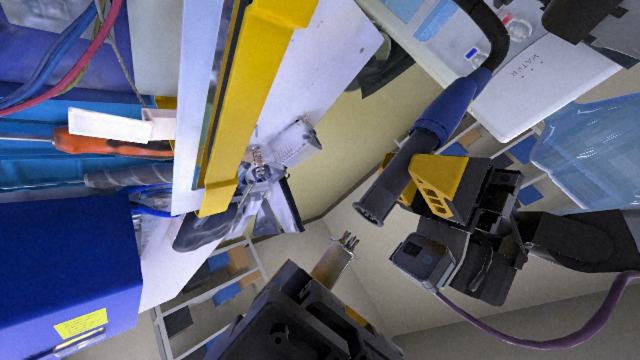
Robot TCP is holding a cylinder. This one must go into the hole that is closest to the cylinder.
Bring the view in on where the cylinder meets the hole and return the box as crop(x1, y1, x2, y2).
crop(310, 190, 410, 290)
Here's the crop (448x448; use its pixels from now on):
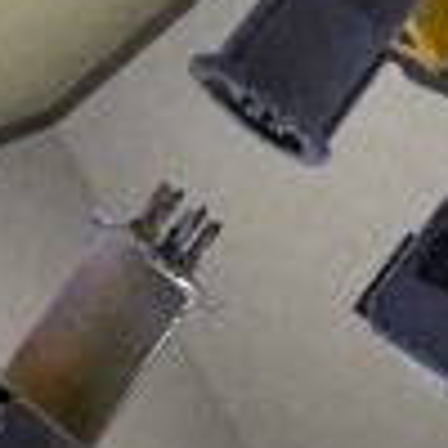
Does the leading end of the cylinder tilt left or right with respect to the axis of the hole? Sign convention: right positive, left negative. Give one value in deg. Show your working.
Leading end at (193, 203)
30 mm back along its center line: (98, 337)
If it were straight, that would be at (94, 333)
The difference has a component of 5.5 px right
At about 5.71 px/mm, that's 5.5 / 5.71 = 1.0 mm
Its back end leans asin(1.0 / 30) = 2° that way, so its leading end points left
Final answer: -2
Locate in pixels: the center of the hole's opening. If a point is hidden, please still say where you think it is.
(253, 115)
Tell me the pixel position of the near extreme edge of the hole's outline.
(261, 104)
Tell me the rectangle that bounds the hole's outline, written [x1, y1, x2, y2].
[206, 77, 303, 153]
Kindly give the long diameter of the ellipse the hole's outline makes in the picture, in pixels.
121
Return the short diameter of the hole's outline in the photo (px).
25
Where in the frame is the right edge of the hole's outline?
(302, 152)
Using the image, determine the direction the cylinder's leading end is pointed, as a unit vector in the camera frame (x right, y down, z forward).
[0.62, -0.74, 0.27]
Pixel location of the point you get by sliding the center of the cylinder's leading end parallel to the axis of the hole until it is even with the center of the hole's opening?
(249, 129)
